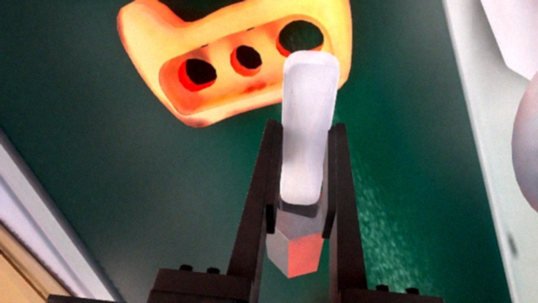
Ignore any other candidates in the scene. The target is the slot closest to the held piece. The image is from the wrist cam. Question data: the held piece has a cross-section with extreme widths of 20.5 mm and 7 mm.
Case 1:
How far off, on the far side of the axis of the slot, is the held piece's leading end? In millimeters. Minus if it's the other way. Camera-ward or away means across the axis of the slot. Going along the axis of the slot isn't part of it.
2.6
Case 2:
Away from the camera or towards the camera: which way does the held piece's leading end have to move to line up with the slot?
Towards
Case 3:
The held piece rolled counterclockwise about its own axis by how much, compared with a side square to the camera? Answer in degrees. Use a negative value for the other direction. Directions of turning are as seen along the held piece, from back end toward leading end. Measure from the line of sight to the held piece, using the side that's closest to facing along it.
2
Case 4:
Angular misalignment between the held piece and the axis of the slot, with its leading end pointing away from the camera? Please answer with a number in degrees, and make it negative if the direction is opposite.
-7
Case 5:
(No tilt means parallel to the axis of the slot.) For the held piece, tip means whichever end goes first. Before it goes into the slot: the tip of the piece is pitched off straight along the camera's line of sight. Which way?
Toward the lens
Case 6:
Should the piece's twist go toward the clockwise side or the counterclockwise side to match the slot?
clockwise
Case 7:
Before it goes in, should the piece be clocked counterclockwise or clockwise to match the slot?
clockwise
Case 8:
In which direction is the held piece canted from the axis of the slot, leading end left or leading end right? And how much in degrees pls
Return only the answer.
Left, 1°
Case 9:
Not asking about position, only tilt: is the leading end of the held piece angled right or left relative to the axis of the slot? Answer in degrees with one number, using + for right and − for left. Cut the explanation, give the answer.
-1
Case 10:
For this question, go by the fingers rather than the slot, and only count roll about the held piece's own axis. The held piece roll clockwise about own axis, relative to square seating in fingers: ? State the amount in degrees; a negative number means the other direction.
-1
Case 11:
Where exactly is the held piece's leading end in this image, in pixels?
[299, 200]
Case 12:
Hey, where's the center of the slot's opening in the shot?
[297, 207]
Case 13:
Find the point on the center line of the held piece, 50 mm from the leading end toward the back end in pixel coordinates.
[305, 132]
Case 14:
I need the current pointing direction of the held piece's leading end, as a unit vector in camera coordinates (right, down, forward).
[0.01, 0.69, 0.73]
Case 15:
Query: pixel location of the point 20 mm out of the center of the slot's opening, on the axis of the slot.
[298, 188]
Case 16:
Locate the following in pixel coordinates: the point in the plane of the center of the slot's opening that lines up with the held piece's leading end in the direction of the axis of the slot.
[299, 203]
